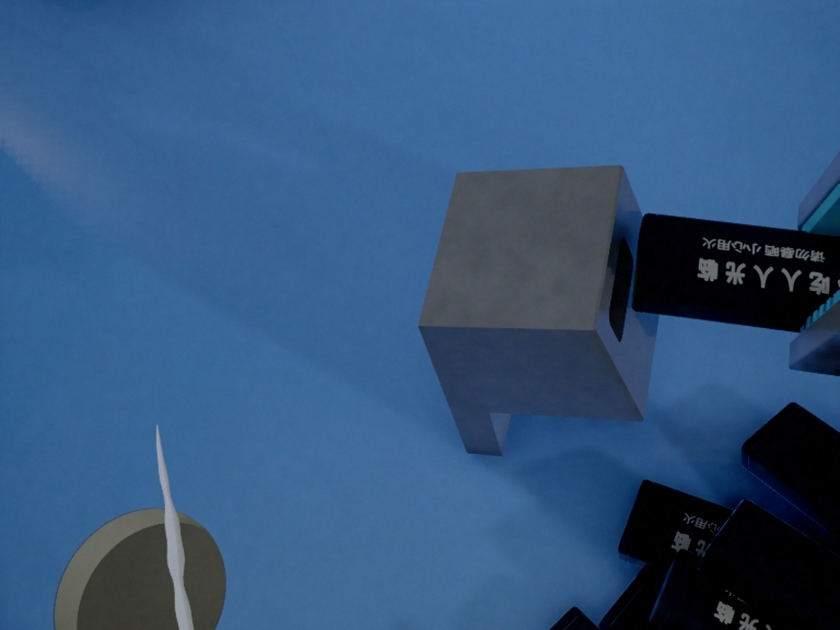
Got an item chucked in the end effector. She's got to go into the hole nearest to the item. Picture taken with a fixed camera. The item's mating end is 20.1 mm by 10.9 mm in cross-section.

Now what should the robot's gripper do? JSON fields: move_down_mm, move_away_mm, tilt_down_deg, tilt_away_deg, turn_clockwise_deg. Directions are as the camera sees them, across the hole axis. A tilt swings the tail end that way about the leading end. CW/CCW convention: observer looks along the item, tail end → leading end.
{"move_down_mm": 5.9, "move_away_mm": -1.8, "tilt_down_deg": -7, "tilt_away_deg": -18, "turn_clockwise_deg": 0}
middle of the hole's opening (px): x=621, y=289
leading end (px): x=637, y=261
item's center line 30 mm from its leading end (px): x=783, y=279
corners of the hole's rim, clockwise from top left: x=622, y=231, x=634, y=260, x=620, y=346, x=607, y=320
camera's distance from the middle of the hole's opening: 22.5 cm
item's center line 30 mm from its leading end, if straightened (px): x=786, y=260
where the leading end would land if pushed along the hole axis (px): x=624, y=261
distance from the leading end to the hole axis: 6.2 mm
